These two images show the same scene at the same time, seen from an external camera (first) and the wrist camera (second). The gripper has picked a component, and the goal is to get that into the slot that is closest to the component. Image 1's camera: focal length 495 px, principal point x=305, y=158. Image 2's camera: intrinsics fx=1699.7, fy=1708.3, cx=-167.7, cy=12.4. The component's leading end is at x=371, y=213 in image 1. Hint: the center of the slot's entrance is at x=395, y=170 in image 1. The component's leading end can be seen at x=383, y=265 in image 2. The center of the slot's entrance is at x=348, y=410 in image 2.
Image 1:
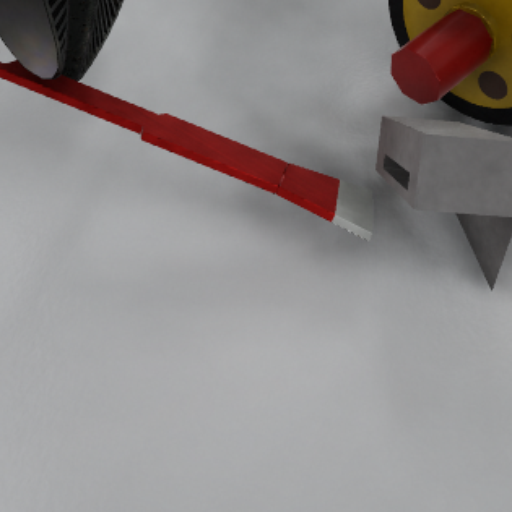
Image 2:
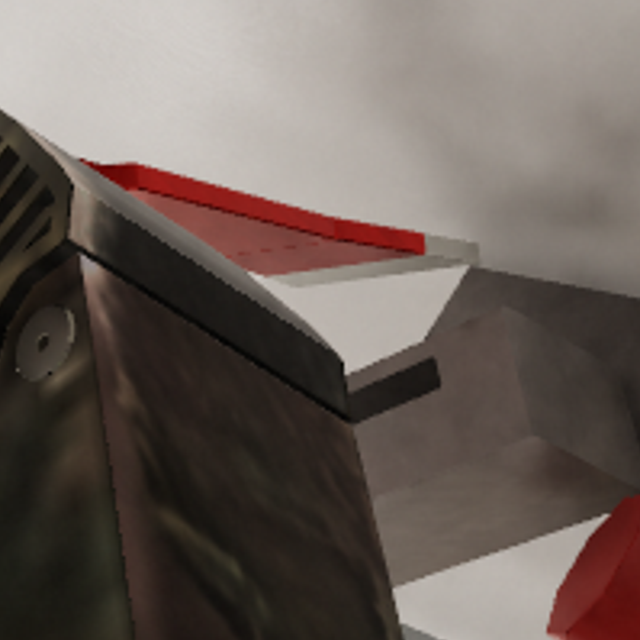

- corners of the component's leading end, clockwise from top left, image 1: x=373, y=190, x=373, y=233, x=369, y=241, x=369, y=197
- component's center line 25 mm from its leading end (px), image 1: x=297, y=183
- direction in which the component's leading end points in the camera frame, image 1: [0.92, 0.38, 0.04]
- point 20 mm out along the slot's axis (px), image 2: x=251, y=362
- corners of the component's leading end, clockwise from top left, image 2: x=293, y=267, x=478, y=241, x=481, y=264, x=295, y=288
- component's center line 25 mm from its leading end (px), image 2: x=291, y=243
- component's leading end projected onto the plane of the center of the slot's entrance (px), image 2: x=395, y=272
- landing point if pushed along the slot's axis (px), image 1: x=379, y=214
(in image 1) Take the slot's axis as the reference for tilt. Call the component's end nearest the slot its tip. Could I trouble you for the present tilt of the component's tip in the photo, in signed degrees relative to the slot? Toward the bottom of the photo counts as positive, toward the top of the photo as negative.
+18°
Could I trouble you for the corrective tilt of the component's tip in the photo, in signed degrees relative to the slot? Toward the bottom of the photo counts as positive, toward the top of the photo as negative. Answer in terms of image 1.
-18°
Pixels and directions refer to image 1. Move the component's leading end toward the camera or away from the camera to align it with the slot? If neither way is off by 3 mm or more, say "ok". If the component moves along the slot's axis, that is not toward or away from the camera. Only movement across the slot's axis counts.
toward
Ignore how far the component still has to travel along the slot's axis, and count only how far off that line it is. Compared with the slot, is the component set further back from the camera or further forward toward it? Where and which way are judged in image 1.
Further back
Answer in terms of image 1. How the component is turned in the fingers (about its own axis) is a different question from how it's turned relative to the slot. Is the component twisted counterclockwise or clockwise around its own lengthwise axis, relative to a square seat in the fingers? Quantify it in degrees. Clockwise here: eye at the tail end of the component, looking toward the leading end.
clockwise, 22°
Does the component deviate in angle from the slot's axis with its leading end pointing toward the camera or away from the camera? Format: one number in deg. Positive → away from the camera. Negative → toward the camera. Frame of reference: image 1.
-1
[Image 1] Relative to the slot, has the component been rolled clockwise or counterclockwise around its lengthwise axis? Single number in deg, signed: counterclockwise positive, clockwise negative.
-15
